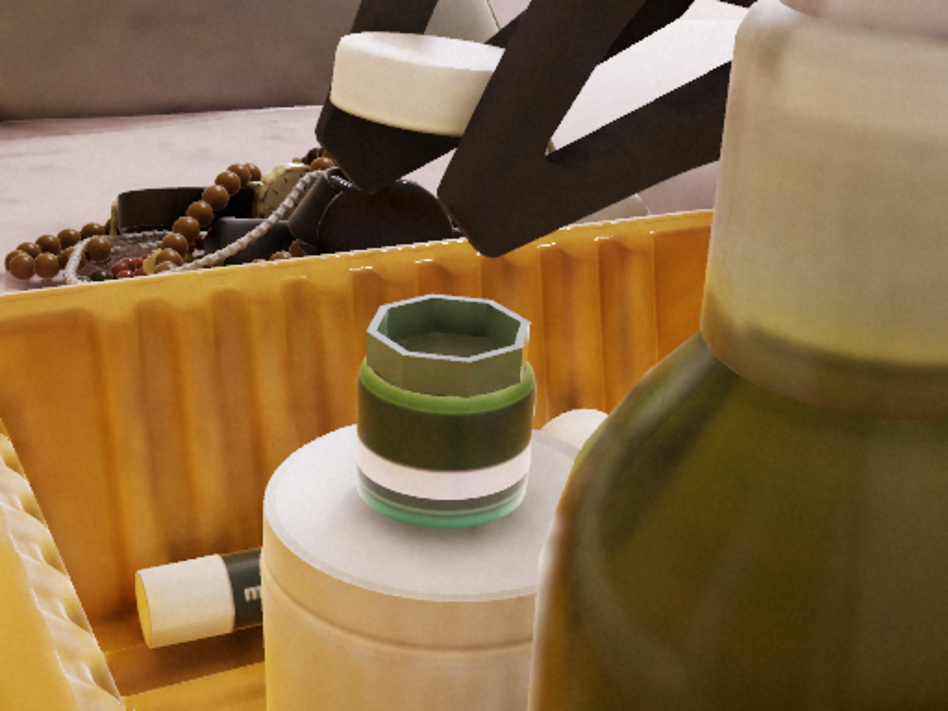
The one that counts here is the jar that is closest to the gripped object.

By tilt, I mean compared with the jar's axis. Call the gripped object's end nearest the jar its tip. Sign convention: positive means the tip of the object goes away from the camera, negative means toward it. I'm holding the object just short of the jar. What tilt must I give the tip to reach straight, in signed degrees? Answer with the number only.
4

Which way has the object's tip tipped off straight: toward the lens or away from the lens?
Toward the lens, by 4°.

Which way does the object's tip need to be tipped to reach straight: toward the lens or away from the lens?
Away from the lens, by 4°.

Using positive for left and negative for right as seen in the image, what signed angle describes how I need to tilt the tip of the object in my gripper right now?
-5°

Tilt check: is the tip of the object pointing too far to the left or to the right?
left

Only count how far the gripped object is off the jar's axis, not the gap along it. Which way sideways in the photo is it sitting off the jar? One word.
left

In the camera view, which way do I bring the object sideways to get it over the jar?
To the right
